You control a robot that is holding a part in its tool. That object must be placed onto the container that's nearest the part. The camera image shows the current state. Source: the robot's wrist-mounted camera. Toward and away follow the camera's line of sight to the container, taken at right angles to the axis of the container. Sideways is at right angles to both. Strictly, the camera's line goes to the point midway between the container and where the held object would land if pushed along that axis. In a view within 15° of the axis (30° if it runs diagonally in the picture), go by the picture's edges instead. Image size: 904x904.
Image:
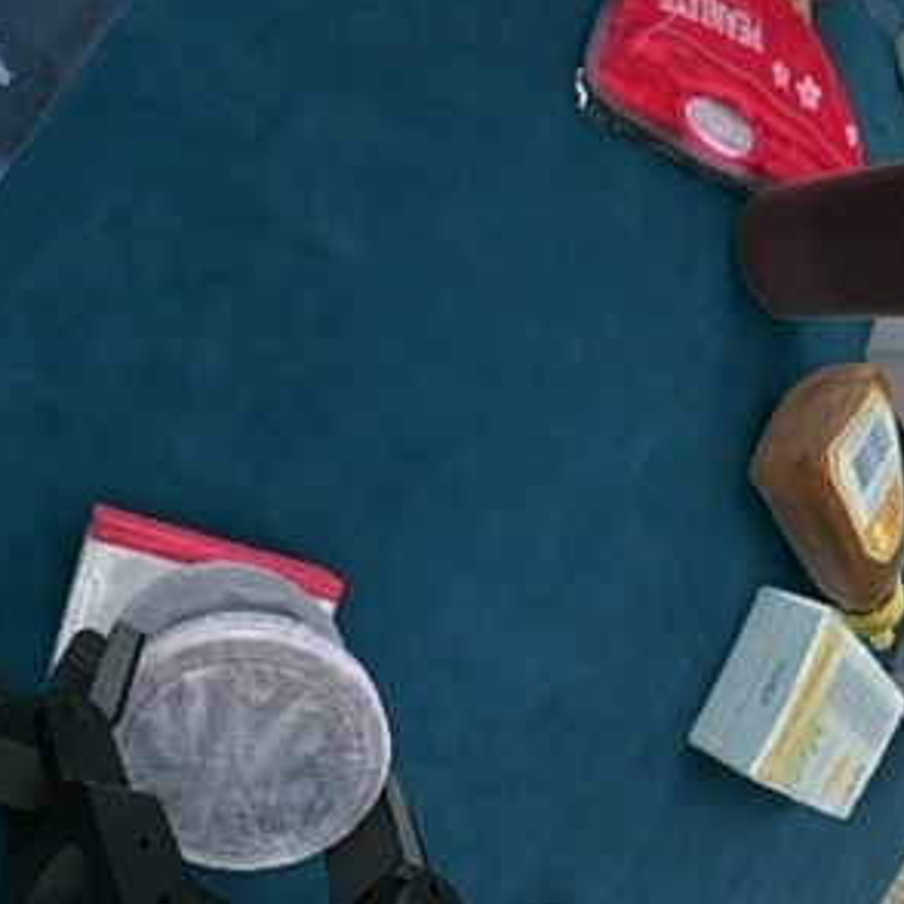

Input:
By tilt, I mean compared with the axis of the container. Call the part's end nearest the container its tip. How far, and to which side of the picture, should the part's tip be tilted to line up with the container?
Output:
13.9° to the left
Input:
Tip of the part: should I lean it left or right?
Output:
Left.
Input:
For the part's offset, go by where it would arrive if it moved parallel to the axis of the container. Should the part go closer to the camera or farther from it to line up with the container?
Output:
Closer
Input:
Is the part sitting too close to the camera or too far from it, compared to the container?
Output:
Too far
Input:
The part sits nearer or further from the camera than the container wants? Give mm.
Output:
Further, 4 mm.
